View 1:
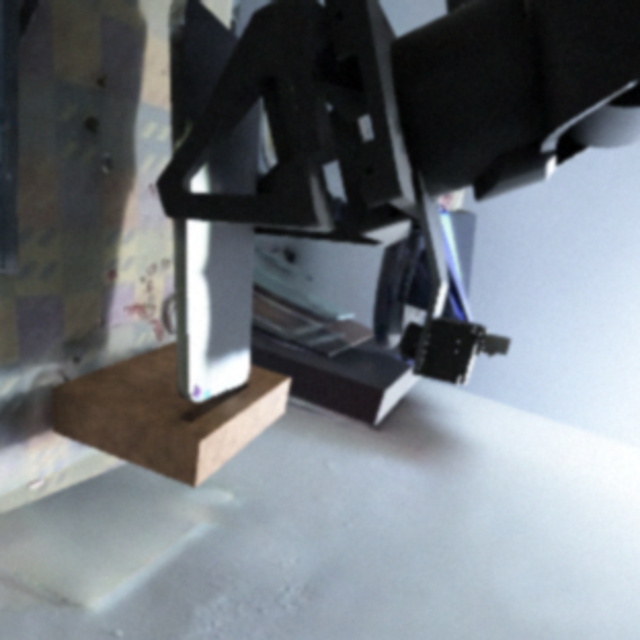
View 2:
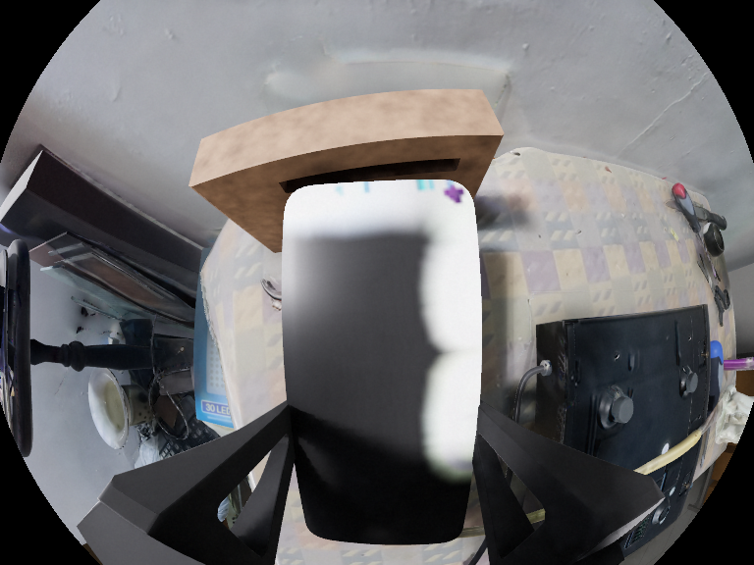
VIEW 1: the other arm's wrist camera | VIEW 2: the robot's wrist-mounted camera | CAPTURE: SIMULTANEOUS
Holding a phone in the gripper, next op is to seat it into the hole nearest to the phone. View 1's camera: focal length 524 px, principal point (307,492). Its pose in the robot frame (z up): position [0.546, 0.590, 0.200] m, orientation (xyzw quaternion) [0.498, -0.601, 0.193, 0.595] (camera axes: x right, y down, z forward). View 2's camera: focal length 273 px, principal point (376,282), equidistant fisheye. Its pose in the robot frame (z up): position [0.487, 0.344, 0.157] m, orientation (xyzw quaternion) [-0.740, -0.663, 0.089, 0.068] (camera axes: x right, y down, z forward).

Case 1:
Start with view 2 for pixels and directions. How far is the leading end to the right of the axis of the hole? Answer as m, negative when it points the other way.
0.0027

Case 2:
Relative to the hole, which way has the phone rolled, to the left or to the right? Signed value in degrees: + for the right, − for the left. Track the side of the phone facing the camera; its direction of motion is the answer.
0

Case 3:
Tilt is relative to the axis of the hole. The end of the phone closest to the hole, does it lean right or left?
It leans right.

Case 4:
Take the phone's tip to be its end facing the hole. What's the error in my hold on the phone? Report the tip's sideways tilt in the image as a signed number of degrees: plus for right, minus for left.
5°

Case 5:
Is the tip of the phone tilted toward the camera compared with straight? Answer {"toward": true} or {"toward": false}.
{"toward": true}

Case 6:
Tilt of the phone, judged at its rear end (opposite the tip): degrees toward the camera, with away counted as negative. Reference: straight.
-9°
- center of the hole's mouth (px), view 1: (216,399)
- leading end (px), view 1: (216,391)
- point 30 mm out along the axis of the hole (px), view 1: (223,348)
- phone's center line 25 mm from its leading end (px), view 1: (216,345)
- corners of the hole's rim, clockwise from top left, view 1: (175,417), (237,380), (250,385), (190,423)
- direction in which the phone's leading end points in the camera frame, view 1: [-0.08, 0.91, 0.41]
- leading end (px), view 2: (377,183)
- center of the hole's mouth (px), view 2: (369,172)
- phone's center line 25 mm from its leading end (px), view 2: (379,249)
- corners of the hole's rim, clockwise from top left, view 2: (278,182), (460,158), (456,170), (286,193)
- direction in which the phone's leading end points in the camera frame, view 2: [-0.02, -1.00, 0.06]
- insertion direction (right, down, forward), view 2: [-0.10, -0.97, 0.22]
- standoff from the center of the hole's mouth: 0.0060 m
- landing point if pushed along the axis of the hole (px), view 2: (375,171)
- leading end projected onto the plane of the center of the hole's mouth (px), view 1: (215,401)
